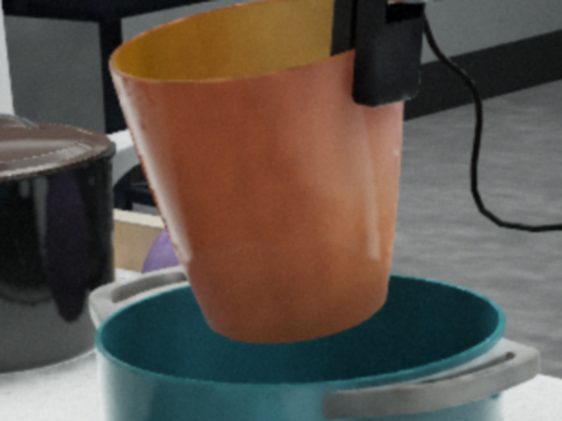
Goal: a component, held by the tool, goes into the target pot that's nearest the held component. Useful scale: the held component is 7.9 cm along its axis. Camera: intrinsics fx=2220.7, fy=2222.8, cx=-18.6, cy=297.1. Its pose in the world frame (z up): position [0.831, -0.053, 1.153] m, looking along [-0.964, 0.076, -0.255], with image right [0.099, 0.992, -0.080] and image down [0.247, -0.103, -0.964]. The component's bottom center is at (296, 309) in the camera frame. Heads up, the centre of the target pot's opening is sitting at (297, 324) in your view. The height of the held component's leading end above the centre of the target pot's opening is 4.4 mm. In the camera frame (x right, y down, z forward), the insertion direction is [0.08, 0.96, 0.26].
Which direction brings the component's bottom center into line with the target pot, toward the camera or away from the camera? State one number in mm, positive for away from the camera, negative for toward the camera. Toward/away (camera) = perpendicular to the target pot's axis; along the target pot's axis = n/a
0.5
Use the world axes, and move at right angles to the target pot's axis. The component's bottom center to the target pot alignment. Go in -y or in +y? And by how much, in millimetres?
+y, 0.2 mm
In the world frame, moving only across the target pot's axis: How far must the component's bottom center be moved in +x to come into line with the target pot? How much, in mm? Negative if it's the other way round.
-0.5
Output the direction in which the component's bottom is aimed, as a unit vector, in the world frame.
[-0.07, 0.12, -0.99]
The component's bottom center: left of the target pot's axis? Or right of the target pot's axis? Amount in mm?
Left, 0.1 mm
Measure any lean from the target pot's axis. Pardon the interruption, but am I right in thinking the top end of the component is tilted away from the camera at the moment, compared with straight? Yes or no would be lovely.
No
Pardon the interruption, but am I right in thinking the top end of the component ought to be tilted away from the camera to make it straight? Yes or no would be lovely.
Yes
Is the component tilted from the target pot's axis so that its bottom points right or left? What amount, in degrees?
Right, 6°
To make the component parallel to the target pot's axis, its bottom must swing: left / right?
Left
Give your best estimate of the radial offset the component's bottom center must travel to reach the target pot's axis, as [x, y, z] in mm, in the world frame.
[-0.5, 0.2, 0.0]
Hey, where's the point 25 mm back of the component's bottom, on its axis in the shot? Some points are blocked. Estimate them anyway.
(283, 225)
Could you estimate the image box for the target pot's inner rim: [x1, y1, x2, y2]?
[100, 273, 497, 384]
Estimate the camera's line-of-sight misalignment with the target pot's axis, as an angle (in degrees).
74°
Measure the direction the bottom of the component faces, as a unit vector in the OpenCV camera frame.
[0.20, 0.92, 0.33]
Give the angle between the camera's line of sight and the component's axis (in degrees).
69°
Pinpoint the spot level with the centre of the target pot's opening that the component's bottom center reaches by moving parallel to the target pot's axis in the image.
(297, 324)
